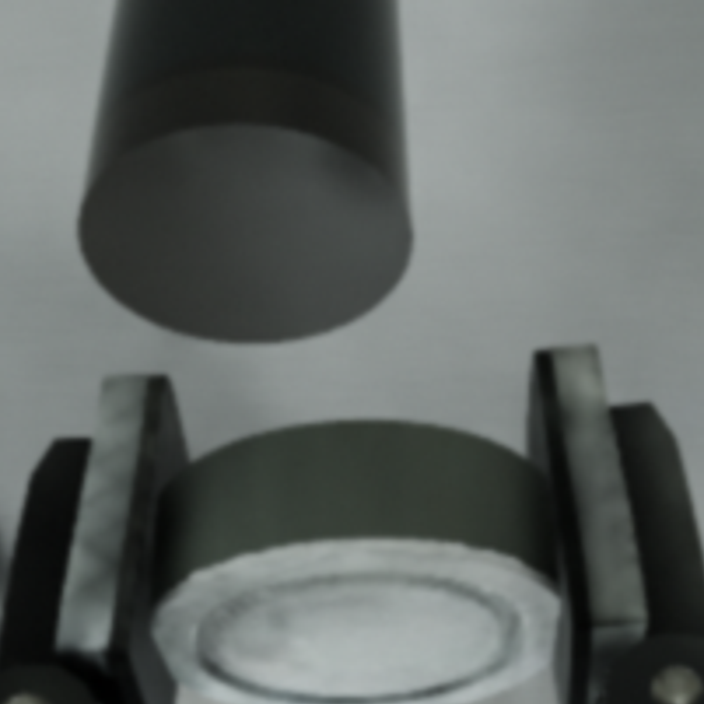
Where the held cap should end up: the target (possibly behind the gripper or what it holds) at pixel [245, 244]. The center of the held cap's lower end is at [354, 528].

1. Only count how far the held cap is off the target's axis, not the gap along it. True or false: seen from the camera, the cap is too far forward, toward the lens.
True

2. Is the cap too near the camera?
Yes

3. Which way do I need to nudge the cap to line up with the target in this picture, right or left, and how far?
Left, 12 mm

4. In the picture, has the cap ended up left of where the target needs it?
No

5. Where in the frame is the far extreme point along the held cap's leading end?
[347, 613]

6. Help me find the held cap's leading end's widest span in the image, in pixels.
405

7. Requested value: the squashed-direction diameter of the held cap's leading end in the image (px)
193

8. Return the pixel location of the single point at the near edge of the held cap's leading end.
[363, 419]

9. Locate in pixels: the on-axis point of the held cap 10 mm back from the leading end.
[358, 618]

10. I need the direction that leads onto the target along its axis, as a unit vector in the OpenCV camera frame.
[-0.03, -0.70, 0.71]

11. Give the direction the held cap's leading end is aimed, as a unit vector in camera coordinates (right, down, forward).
[-0.05, -0.71, 0.70]

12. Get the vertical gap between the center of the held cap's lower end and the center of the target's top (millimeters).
40

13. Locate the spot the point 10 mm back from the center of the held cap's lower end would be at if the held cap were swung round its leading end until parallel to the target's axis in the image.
[356, 618]

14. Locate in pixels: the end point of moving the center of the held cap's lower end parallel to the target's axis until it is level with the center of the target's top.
[348, 224]

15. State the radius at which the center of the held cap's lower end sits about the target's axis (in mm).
13
